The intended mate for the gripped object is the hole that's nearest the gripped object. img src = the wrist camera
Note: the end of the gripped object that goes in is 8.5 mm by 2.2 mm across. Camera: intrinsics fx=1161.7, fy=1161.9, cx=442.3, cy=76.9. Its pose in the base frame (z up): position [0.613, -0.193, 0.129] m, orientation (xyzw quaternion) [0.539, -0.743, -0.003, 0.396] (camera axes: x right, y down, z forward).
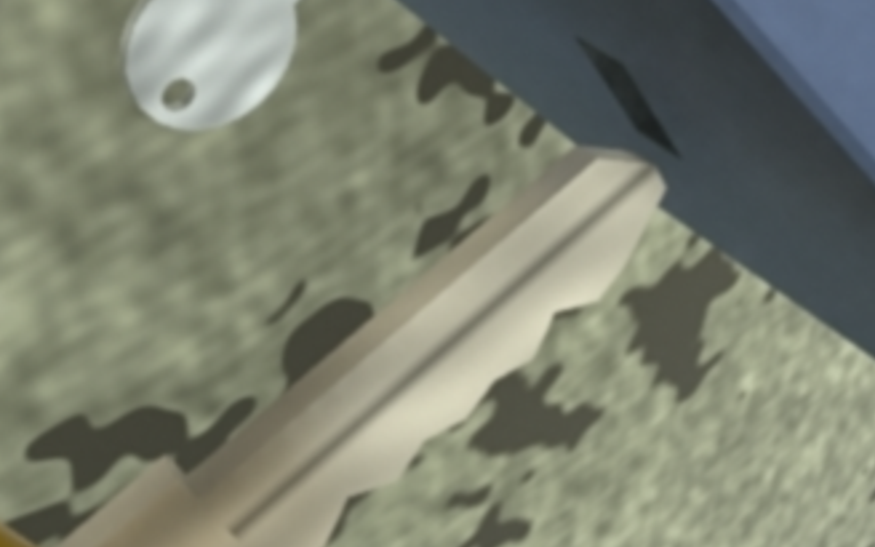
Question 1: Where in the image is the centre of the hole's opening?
x=631, y=100

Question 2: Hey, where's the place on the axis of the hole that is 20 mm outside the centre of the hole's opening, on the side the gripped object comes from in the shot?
x=422, y=330

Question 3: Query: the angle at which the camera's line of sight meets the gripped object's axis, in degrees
72°

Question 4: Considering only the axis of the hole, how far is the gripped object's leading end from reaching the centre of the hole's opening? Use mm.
3.5 mm

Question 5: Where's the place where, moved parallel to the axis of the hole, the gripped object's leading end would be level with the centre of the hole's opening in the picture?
x=685, y=121

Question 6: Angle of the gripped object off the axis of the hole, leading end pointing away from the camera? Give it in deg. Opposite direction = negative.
7

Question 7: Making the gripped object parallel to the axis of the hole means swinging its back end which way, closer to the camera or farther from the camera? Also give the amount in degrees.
farther, 7°

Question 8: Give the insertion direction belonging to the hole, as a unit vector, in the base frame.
[0.43, -0.90, 0.00]

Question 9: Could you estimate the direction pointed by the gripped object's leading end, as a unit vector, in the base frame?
[0.28, -0.96, 0.02]

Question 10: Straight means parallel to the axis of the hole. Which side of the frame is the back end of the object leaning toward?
Left

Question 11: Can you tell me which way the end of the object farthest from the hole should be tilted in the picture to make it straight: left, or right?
Right

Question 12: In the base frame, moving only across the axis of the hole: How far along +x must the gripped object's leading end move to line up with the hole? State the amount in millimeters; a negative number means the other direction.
-2.3

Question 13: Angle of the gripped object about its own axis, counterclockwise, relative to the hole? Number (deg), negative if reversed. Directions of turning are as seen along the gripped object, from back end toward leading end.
11

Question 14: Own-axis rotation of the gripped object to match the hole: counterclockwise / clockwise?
clockwise

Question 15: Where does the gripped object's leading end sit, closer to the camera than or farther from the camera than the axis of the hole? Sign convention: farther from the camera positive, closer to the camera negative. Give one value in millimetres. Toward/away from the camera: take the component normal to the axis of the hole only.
-5.5

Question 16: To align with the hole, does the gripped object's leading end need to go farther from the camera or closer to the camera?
farther

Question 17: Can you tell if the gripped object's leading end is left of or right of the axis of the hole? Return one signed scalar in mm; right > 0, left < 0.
3.4

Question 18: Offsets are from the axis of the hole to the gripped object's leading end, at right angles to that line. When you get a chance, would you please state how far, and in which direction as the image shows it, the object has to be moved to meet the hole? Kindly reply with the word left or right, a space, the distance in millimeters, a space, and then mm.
left 3.4 mm

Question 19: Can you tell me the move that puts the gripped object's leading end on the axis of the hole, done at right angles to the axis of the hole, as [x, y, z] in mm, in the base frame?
[-2.3, -1.1, -5.9]
